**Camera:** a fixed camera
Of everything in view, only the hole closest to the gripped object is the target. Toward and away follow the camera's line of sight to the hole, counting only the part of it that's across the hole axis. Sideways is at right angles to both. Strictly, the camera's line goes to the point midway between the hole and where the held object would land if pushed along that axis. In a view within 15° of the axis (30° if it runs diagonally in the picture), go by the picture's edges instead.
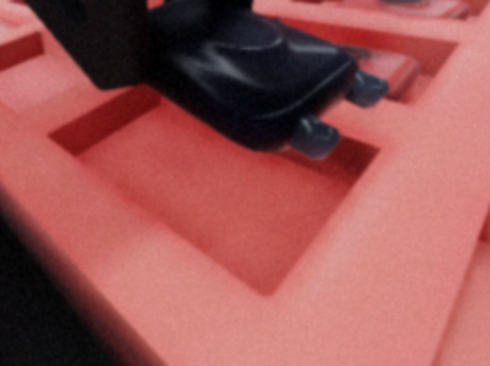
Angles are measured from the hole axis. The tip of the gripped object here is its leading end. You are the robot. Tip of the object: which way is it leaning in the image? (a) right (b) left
b

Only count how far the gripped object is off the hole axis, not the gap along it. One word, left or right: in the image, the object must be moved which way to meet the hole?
left

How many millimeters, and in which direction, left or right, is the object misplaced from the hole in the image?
4.0 mm, right

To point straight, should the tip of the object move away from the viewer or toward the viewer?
toward

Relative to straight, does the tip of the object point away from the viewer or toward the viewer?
away

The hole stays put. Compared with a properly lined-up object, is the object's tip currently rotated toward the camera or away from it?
The tip is rotated 5° away from the camera.

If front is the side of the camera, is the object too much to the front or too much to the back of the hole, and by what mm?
Too much to the back, 2.3 mm.

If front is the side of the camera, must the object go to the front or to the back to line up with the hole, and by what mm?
To the front, 2.3 mm.
